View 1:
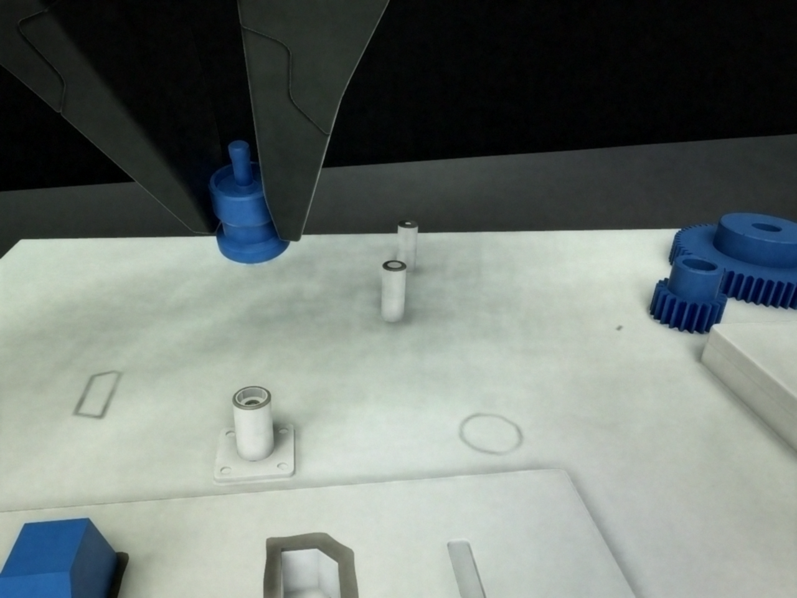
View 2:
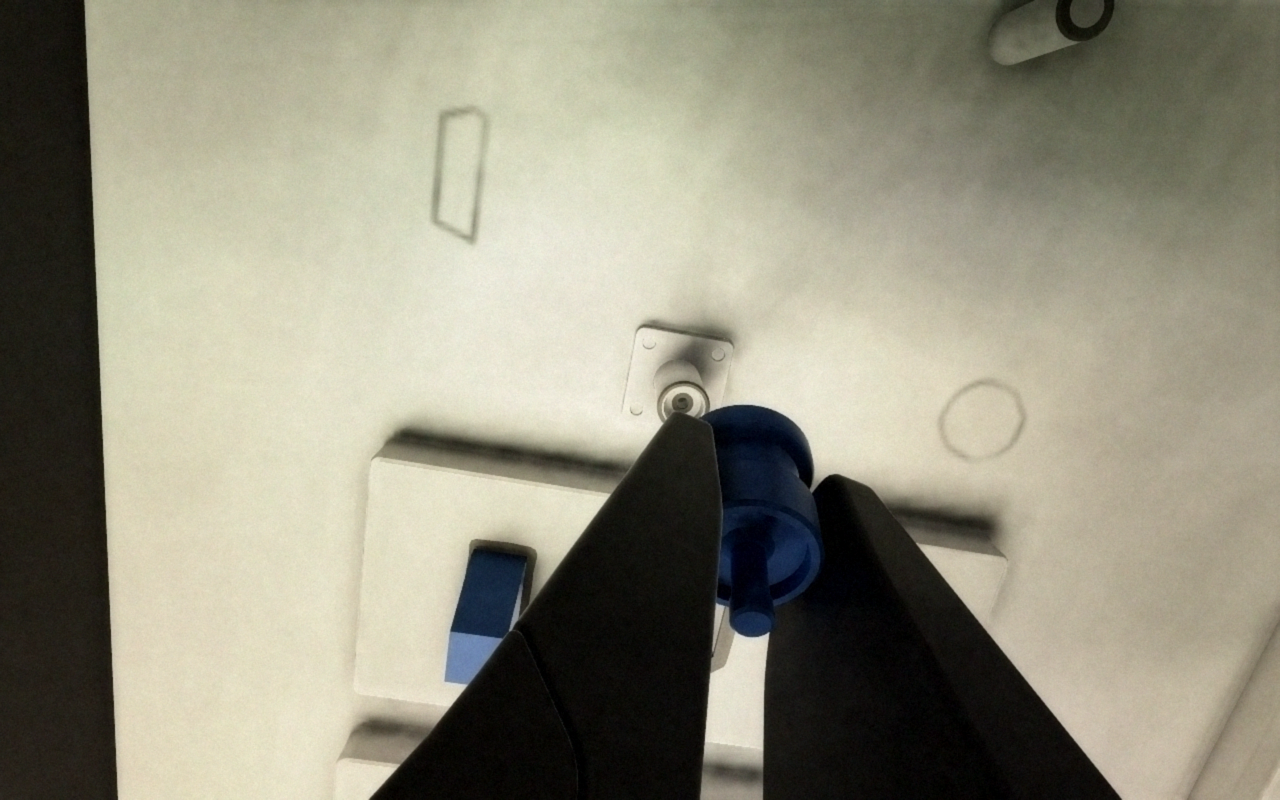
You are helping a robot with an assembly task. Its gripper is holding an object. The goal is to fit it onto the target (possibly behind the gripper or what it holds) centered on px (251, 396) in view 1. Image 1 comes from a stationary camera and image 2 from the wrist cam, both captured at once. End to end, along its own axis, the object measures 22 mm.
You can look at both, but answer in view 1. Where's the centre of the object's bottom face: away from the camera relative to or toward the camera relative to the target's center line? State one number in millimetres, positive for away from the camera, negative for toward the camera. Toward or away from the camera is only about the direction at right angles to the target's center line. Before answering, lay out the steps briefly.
View 1: leading end at [255, 242], target at [251, 396]
View 2: leading end at [742, 459], target at [683, 407]
Let g be the gap along the axis, d the offset away from view 1's camera, and s the offset to the right in view 1
s ≈ 3.1 mm
In view 1 it looks 30.9 mm out along the axis: 0.81 g + 0.58 d - 0.01 s = 30.9
In view 2 it looks 7.0 mm out along the axis: 0.31 g - 0.89 d + 0.33 s = 7.0
Solving: g = 34.4 mm, d = 5.3 mm
Answer: 5.3

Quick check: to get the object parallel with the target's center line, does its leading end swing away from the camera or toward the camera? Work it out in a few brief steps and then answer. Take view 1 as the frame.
If it were straight, the object would be seen about 68° from end-on
It's seen about 53° from end-on
Its back end leans 68 - 53 = 15° toward the camera, so its leading end points away from the camera
Answer: Toward

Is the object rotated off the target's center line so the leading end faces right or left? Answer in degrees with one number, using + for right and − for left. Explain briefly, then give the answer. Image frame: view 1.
Leading end at [255, 242]
20 mm back along its center line: [240, 155]
If it were straight, that would be at [248, 144]
The difference has a component of 9.0 px left
At about 5.52 px/mm, that's 9.0 / 5.52 = 1.6 mm
Its back end leans asin(1.6 / 20) = 5° that way, so its leading end points right
Answer: 5
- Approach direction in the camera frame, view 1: [-0.04, 0.89, 0.46]
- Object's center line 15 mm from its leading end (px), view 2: [748, 559]
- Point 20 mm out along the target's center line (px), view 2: [695, 453]
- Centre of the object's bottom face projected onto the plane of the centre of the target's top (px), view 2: [706, 377]
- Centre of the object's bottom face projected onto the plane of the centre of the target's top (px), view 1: [264, 381]

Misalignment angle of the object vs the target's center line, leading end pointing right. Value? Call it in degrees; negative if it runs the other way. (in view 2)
11
